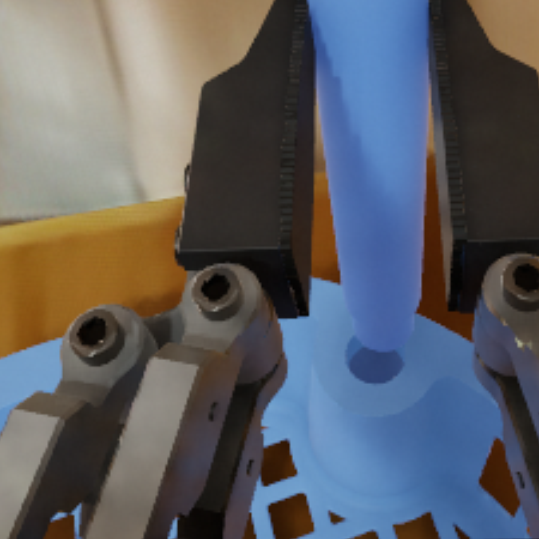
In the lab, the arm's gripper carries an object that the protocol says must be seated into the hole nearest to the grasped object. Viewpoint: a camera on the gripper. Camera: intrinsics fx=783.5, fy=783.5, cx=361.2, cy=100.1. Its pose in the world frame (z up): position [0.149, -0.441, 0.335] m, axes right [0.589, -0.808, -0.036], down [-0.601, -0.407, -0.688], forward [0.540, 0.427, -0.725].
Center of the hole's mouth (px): [375, 354]
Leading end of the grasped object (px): [383, 323]
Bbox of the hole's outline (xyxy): [345, 326, 405, 383]
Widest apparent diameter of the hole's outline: 60 px
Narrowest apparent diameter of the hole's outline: 57 px
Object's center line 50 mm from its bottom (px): [379, 237]
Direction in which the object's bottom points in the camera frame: [0.04, 0.64, 0.77]
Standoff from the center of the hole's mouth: 21 mm
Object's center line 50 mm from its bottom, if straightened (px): [380, 224]
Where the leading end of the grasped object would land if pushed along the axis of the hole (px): [384, 356]

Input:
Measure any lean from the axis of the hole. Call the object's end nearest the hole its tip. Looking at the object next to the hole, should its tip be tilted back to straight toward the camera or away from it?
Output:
Its tip should be tilted back toward the camera.

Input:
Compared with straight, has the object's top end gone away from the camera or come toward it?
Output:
Toward

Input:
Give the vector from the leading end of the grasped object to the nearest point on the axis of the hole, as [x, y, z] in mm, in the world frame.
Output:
[-1.2, 2.6, 0.0]

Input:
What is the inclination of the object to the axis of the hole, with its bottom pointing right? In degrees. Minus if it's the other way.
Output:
0

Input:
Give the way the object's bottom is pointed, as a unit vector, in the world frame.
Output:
[0.06, 0.04, -1.00]

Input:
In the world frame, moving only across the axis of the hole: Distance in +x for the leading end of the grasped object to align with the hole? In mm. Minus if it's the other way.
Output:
-1
